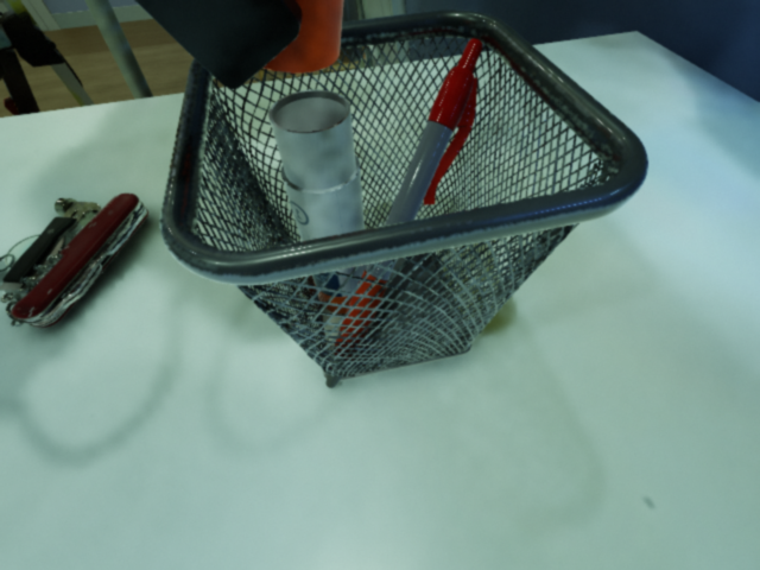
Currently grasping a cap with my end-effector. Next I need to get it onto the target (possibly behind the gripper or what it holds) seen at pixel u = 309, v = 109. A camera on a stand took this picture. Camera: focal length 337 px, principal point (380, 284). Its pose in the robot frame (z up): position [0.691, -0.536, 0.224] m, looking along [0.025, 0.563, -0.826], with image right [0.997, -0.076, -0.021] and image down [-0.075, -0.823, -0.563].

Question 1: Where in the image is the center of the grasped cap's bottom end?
(283, 42)
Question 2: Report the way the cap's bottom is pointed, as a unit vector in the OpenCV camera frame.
[-0.20, 0.51, 0.84]
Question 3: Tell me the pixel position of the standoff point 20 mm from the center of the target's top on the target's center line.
(293, 26)
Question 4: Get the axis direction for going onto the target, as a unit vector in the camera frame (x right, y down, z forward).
[0.02, 0.56, 0.83]
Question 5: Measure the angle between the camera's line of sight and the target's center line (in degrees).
63
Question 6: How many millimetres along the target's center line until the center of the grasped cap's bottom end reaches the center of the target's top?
18 mm
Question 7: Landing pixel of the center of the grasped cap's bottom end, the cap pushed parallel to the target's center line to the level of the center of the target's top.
(299, 115)
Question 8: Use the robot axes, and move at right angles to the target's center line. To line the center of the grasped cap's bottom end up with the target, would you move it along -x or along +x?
+x
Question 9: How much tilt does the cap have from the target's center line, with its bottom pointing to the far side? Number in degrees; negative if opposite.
+6
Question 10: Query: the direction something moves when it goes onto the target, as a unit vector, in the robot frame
[0.00, 0.00, -1.00]
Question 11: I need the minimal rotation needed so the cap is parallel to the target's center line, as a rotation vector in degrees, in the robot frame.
[-4, -12, 0]
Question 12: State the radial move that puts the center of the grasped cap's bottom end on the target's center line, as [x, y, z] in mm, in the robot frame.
[2.9, 2.6, 0.0]
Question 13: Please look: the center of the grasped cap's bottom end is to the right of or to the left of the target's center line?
left
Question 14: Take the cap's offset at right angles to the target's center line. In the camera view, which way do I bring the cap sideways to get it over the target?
To the right
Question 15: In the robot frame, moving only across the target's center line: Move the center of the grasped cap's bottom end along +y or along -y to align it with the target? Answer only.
+y
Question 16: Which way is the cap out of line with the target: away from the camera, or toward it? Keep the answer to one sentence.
It is out of line toward the camera.
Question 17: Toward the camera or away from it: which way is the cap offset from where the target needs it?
Toward
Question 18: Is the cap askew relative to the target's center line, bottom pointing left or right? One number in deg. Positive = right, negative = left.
-12
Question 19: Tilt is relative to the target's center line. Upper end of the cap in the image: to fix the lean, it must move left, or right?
left
